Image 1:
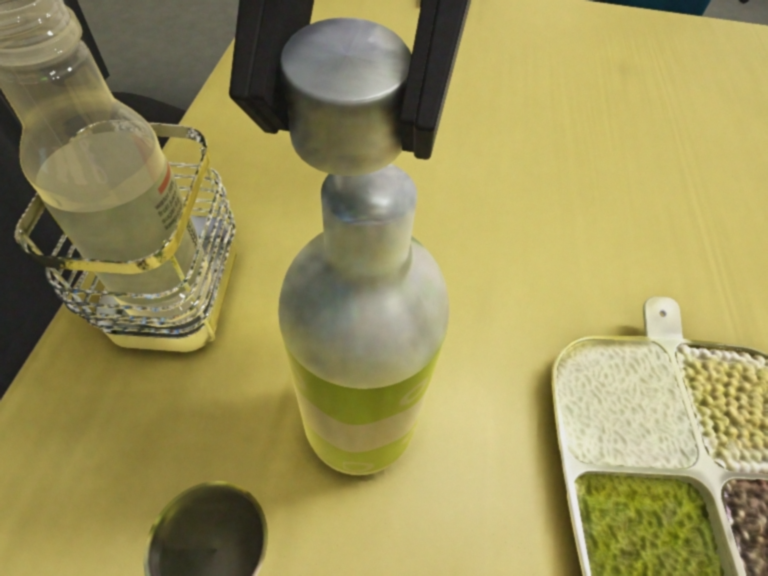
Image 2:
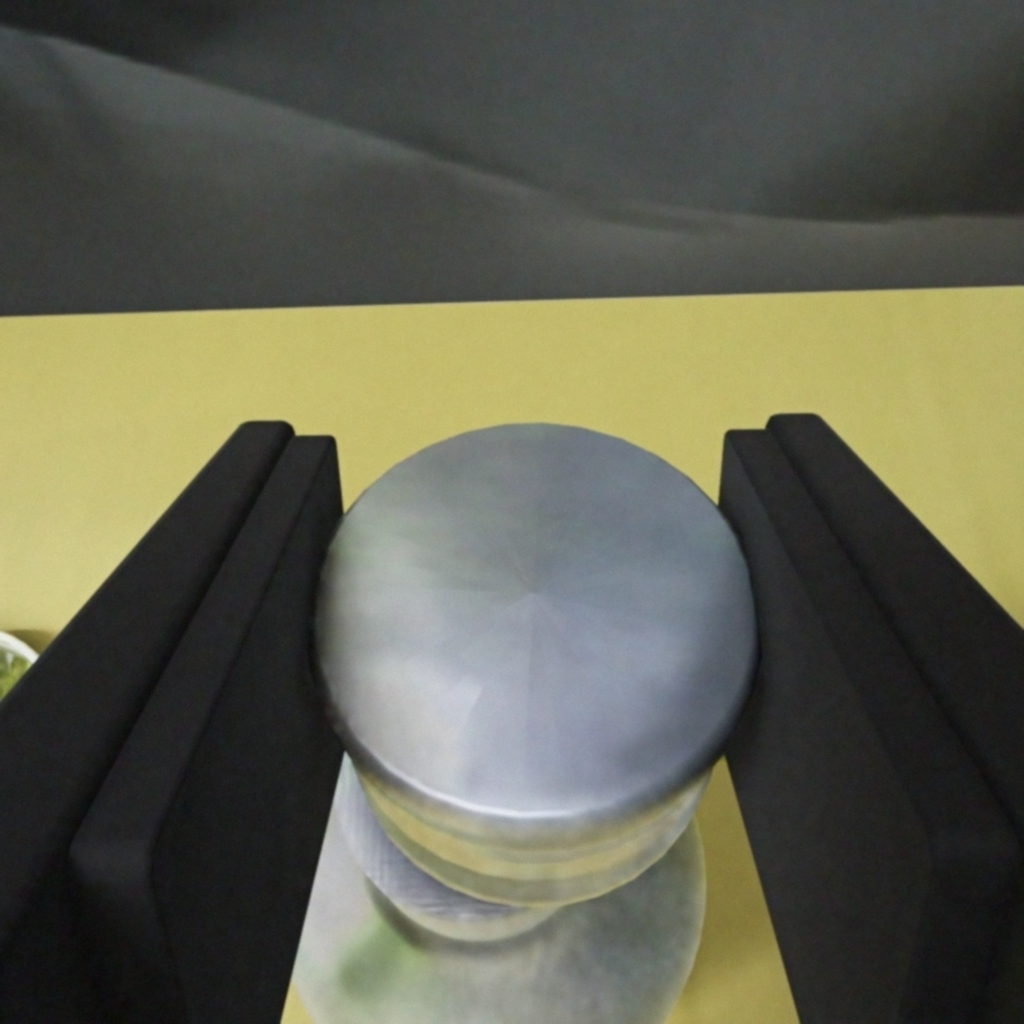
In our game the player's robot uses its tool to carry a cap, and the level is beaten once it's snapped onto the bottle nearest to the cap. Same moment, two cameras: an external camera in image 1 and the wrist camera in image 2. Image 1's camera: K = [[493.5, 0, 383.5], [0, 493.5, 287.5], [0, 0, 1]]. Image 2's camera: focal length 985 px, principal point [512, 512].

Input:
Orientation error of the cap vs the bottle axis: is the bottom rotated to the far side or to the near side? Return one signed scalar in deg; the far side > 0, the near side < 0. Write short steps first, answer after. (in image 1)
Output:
Bottom at [348, 135]
20 mm back along its center line: [346, 65]
If it were straight, that would be at [348, 61]
The difference has a component of 4.0 px to the near side
At about 2.65 px/mm, that's 4.0 / 2.65 = 1.5 mm
Its rear end leans asin(1.5 / 20) = 4° that way, so its bottom points to the far side
Answer: 4
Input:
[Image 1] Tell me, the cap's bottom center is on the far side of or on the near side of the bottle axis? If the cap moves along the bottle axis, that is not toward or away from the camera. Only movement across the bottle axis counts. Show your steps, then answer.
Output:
Image 1: bottom at [348, 135], bottle at [369, 192]
Image 2: bottom at [532, 722], bottle at [471, 771]
Let g be the gap along the axis, d the offset away from image 1's camera, and s the offset to the right in image 1
s ≈ -5.7 mm
In image 1 it looks 13.7 mm out along the axis: 0.71 g + 0.71 d + 0.02 s = 13.7
In image 2 it looks 2.7 mm out along the axis: 0.24 g - 0.97 d + 0.01 s = 2.7
Solving: g = 17.9 mm, d = 1.6 mm
Answer: Far side
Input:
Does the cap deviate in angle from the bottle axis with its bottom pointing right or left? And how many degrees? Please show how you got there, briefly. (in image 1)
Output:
Bottom at [348, 135]
20 mm back along its center line: [346, 65]
If it were straight, that would be at [348, 61]
The difference has a component of 1.2 px left
At about 4.62 px/mm, that's 1.2 / 4.62 = 0.3 mm
Its rear end leans asin(0.3 / 20) = 1° that way, so its bottom points right
Answer: 1 degree right
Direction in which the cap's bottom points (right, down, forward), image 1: [-0.04, 0.49, 0.87]
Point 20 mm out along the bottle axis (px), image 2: [458, 711]
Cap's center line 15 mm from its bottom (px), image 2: [533, 643]
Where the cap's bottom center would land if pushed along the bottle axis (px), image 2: [531, 775]
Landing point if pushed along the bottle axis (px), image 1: [349, 187]
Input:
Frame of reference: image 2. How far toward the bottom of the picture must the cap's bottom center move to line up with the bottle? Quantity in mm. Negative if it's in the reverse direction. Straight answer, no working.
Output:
-0.4
